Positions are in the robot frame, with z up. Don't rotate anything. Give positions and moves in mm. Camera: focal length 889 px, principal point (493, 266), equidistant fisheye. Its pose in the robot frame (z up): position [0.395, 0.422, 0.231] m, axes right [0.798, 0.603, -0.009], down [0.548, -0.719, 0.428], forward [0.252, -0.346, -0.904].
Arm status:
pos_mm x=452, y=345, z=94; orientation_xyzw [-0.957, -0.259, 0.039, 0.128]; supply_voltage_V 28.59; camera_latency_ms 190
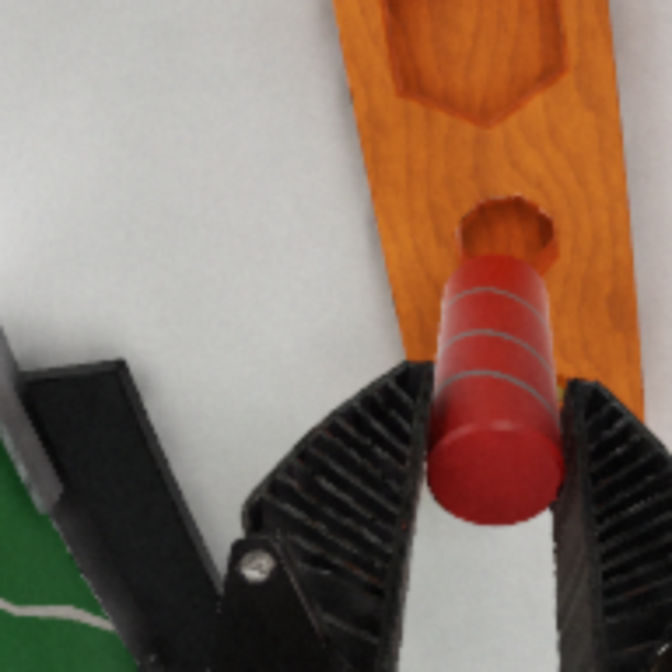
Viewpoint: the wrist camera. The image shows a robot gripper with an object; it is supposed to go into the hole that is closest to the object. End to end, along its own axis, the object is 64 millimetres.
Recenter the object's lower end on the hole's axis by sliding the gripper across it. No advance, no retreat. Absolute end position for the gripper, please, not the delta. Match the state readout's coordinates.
x=454, y=347, z=94
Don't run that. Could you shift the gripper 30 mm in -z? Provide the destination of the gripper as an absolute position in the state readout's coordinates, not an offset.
x=452, y=345, z=64
